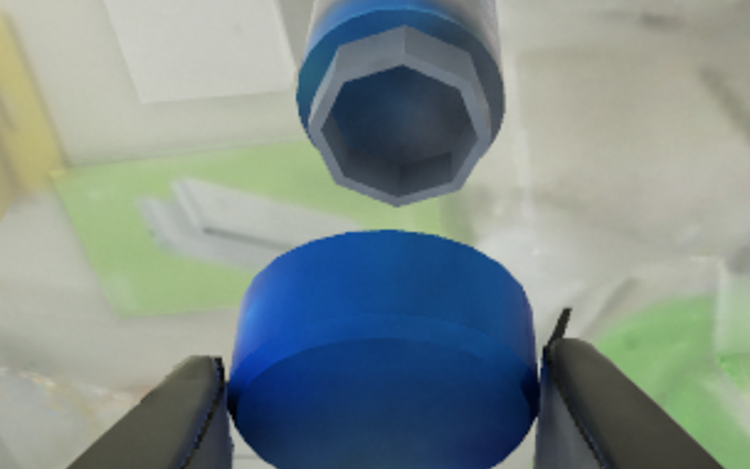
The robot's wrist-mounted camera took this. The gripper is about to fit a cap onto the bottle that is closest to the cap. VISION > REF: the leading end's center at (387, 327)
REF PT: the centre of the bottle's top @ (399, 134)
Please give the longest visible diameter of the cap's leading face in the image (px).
294 px
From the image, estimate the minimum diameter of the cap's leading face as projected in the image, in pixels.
177 px
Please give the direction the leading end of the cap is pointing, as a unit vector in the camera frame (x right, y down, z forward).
[-0.04, -0.74, 0.67]
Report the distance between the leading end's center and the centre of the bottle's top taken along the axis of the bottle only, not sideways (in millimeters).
31.5 mm
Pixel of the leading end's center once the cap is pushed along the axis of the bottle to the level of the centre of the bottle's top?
(398, 133)
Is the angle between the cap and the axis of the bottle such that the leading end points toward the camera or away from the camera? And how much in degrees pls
toward, 9°
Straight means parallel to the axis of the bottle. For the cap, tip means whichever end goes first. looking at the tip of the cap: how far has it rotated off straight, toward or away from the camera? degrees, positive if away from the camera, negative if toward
-9°
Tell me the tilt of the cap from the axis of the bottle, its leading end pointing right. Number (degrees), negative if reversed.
-1
